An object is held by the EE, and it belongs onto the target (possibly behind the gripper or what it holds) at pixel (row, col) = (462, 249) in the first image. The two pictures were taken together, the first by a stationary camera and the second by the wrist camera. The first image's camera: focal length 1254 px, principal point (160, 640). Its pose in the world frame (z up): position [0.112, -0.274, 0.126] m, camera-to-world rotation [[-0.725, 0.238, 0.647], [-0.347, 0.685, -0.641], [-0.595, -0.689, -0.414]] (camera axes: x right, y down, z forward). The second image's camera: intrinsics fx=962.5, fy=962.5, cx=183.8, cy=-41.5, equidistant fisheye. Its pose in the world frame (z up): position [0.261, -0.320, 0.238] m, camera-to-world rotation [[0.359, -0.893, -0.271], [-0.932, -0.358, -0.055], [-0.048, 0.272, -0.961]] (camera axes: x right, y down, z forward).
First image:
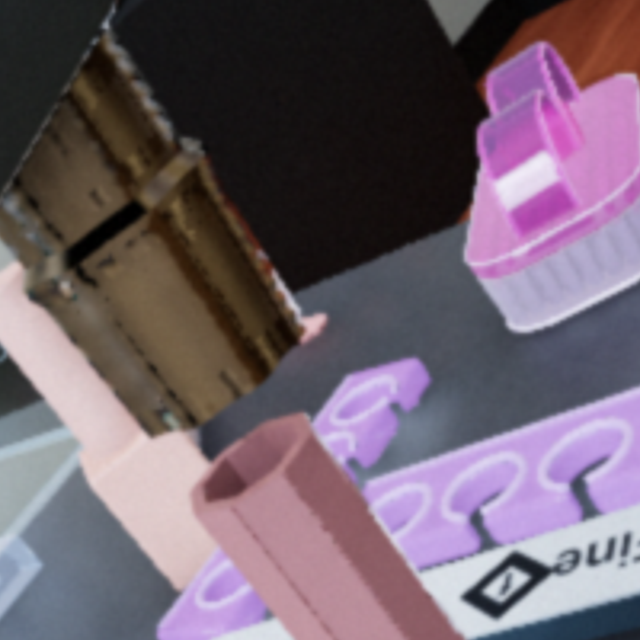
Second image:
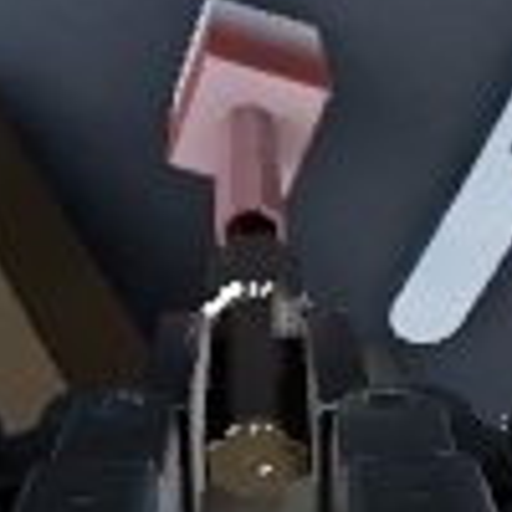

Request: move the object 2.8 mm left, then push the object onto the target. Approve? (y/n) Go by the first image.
Yes. It's already straight, so go ahead.
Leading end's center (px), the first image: (223, 373)
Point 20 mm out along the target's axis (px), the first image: (110, 279)
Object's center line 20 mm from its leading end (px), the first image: (81, 172)
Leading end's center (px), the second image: (254, 270)
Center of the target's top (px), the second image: (250, 233)
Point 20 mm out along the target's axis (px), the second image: (252, 297)
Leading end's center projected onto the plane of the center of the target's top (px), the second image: (253, 246)
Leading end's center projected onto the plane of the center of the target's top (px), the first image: (275, 443)
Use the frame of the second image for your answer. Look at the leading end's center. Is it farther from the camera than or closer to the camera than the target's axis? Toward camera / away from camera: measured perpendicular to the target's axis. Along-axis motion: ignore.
Farther
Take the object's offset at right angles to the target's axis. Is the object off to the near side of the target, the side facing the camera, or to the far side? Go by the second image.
far
